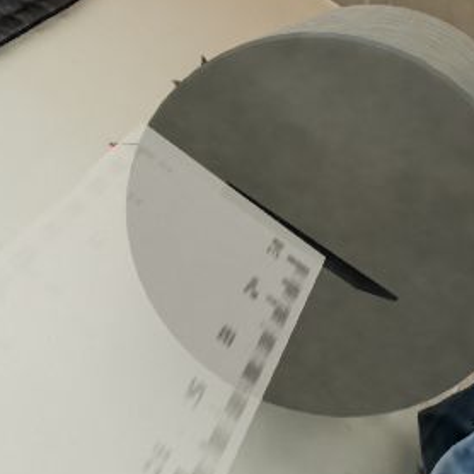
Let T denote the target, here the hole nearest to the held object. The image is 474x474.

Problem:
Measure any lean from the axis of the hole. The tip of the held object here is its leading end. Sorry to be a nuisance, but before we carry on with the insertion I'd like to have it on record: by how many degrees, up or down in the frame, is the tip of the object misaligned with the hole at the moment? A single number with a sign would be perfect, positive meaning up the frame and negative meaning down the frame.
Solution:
+10°
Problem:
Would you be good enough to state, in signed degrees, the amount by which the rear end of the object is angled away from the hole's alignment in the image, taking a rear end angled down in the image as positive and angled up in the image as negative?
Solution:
+10°
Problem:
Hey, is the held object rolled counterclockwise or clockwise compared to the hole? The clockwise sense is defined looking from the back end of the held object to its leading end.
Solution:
Clockwise
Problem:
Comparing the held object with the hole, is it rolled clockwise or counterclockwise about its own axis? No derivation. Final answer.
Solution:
Clockwise
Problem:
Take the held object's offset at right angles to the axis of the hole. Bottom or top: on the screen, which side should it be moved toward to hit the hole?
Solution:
bottom
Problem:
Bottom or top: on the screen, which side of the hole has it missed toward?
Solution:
top
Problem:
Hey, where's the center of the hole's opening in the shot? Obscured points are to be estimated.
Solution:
(306, 245)
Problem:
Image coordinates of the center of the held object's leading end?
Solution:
(230, 194)
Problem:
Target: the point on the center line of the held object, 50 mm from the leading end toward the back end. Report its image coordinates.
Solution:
(52, 439)
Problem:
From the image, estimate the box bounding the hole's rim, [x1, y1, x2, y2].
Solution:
[220, 183, 398, 297]
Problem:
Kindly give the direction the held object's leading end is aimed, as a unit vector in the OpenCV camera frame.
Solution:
[0.39, -0.54, 0.74]
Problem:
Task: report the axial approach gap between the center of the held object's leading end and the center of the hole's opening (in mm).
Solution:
15.5 mm
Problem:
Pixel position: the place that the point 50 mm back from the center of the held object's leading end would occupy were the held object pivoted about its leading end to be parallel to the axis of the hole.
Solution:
(43, 363)
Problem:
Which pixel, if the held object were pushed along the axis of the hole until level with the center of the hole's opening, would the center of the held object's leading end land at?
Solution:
(261, 165)
